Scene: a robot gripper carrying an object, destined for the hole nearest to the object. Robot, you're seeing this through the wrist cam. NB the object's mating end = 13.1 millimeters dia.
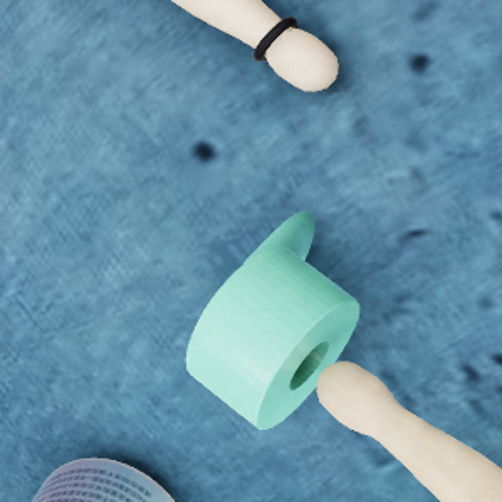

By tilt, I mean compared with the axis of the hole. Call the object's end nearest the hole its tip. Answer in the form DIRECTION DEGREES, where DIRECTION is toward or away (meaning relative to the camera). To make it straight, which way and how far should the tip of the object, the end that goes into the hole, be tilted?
toward 8
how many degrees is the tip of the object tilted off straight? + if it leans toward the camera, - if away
-8°
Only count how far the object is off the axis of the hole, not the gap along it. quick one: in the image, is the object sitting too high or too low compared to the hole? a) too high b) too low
a
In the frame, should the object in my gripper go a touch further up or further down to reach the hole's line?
down
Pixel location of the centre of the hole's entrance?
[309, 365]
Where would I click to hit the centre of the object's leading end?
[323, 373]
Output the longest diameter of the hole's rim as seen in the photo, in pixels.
61 px
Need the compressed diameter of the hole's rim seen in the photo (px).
16 px
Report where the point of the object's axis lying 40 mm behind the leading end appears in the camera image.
[452, 471]
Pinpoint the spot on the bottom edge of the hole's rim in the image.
[290, 390]
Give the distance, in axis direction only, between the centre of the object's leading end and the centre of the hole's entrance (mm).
4 mm
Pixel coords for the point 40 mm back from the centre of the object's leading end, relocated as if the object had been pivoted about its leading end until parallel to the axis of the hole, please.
[453, 473]
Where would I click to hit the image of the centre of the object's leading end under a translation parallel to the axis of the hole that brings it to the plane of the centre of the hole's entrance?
[312, 364]
